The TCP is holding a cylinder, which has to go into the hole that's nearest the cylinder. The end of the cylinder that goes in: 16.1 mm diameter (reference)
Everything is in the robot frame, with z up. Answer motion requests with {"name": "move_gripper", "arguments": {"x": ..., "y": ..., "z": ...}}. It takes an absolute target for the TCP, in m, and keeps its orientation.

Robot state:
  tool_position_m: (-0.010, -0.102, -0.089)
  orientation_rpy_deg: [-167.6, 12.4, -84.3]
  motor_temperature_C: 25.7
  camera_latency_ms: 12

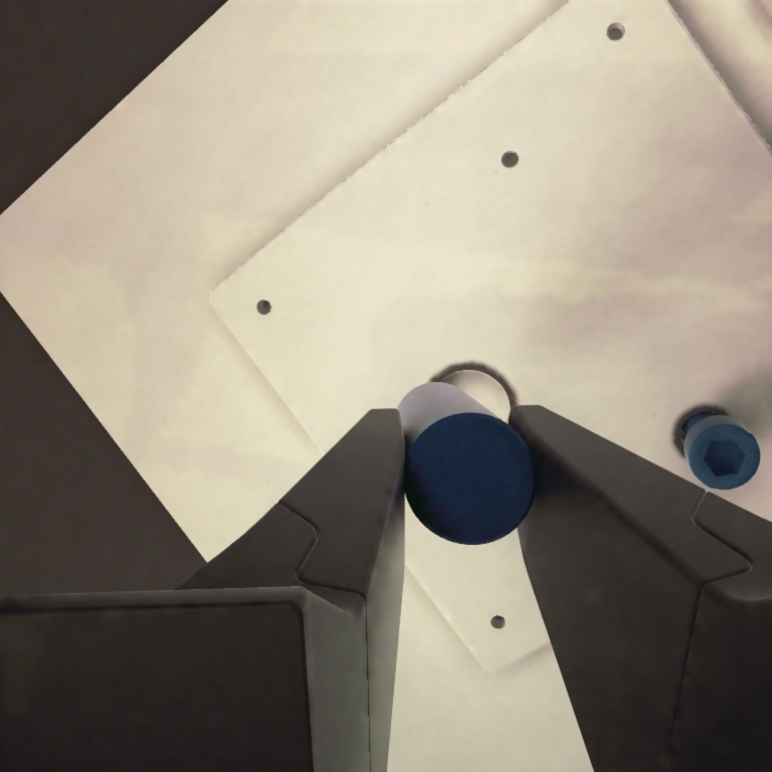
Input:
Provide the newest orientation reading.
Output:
[-167.6, 12.4, -84.3]
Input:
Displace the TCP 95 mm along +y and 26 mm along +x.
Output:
{"name": "move_gripper", "arguments": {"x": 0.016, "y": -0.007, "z": -0.089}}
